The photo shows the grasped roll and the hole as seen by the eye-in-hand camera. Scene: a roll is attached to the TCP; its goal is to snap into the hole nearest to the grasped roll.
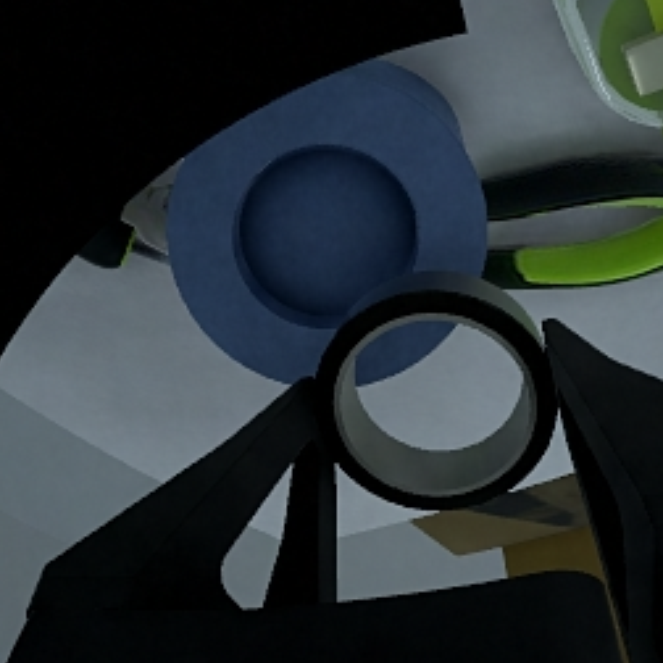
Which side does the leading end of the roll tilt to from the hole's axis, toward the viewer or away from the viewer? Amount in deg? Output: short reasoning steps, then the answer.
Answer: If it were straight, the roll would be seen about 26° from end-on
It's seen about 23° from end-on
Its tail end leans 26 - 23 = 3° toward the viewer, so its leading end points away from the viewer
Final answer: away, 3°
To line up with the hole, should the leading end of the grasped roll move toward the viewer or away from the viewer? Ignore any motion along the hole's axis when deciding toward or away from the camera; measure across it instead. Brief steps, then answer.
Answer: Leading end at x=438, y=377, hole at x=324, y=239
Gap along the axis ≈ 36.8 mm
Pushed straight in, it lands at x=423, y=322
Its miss has a component of 88.7 px away from the viewer
Scale that way ≈ 3.46 px/mm
Offset = 88.7 / 3.46 = 25.6 mm
Final answer: toward
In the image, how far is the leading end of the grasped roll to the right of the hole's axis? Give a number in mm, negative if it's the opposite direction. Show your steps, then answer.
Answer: Leading end at x=438, y=377, hole at x=324, y=239
Gap along the axis ≈ 36.8 mm
Pushed straight in, it lands at x=423, y=322
Its miss has a component of 94.8 px to the right
Scale that way ≈ 3.59 px/mm
Offset = 94.8 / 3.59 = 26.4 mm
Final answer: 26.4
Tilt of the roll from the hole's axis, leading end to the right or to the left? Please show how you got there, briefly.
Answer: Leading end at x=438, y=377
10 mm back along its center line: x=436, y=394
If it were straight, that would be at x=443, y=396
The difference has a component of 7.0 px to the left
At about 4.59 px/mm, that's 7.0 / 4.59 = 1.5 mm
Its tail end leans asin(1.5 / 10) = 9° that way, so its leading end points to the right
Final answer: right
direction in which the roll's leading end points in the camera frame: [-0.02, -0.26, 0.97]
